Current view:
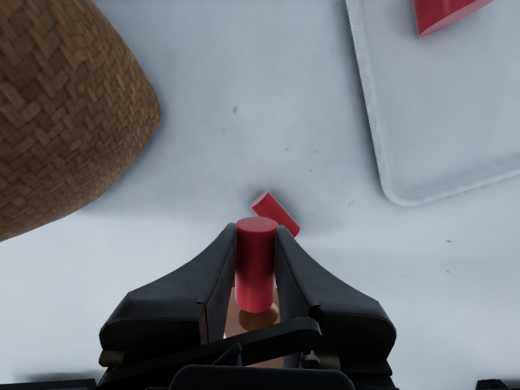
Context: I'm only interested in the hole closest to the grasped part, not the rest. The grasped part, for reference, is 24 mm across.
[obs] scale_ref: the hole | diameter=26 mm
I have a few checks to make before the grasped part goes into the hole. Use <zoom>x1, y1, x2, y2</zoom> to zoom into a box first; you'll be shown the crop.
<zoom>190, 200, 370, 380</zoom>
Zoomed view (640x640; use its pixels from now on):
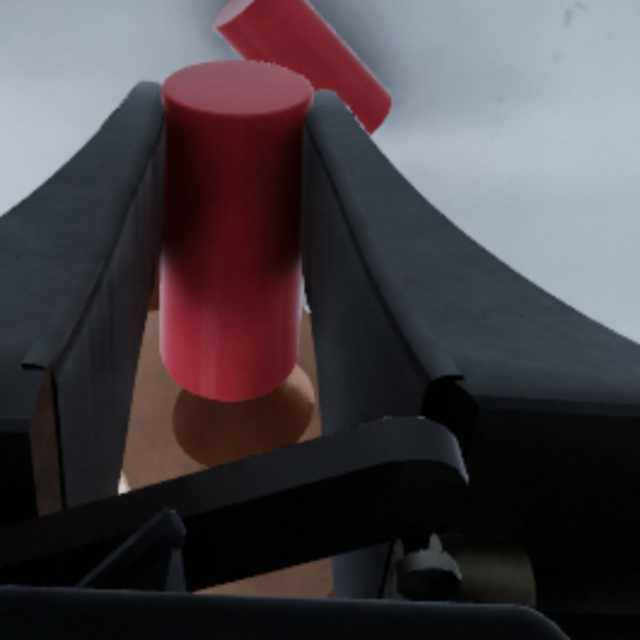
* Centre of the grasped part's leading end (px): (229, 347)
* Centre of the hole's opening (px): (243, 405)
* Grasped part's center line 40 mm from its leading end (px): (235, 136)
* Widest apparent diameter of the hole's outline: 146 px
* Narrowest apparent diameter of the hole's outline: 115 px
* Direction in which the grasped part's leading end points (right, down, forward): [-0.03, 0.97, 0.23]
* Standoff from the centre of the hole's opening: 14.1 mm
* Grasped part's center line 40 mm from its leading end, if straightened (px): (189, 139)
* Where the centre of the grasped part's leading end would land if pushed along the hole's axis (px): (242, 413)
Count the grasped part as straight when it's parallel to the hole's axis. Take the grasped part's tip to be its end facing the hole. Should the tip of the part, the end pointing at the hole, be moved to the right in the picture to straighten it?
Yes
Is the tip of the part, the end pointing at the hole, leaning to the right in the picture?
No
